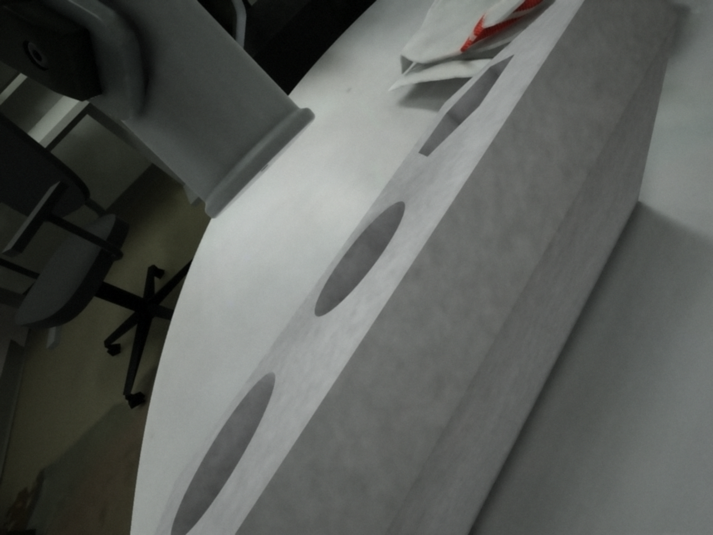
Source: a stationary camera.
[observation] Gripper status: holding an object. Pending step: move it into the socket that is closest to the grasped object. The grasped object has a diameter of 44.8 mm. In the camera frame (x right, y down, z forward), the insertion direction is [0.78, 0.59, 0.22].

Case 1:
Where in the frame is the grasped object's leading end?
(266, 169)
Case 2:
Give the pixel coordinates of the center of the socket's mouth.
(357, 257)
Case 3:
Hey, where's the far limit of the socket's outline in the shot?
(348, 249)
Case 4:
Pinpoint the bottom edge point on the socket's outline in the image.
(314, 312)
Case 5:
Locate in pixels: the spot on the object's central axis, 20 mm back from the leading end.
(214, 117)
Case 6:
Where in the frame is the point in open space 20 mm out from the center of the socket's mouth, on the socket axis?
(311, 222)
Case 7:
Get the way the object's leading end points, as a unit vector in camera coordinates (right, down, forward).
[0.66, 0.66, 0.36]
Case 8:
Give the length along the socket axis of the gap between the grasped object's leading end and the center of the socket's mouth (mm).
40.9
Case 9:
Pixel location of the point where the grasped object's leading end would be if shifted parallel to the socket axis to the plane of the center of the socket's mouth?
(366, 248)
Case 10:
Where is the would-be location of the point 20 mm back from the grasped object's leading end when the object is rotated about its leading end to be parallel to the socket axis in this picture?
(210, 126)
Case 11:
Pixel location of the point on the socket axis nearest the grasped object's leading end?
(259, 182)
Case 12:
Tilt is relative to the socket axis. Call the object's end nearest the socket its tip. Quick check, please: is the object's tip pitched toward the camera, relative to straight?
No
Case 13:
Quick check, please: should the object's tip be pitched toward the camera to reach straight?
Yes
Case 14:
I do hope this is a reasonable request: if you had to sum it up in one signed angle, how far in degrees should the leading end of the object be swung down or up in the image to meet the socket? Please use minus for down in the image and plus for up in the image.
+8°
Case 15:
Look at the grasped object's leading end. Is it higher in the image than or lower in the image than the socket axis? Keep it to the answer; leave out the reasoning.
higher
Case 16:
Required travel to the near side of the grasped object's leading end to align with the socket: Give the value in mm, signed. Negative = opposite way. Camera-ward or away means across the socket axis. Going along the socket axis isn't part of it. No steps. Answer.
-3.8
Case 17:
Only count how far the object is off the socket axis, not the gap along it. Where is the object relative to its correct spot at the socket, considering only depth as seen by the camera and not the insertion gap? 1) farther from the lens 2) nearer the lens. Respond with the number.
2
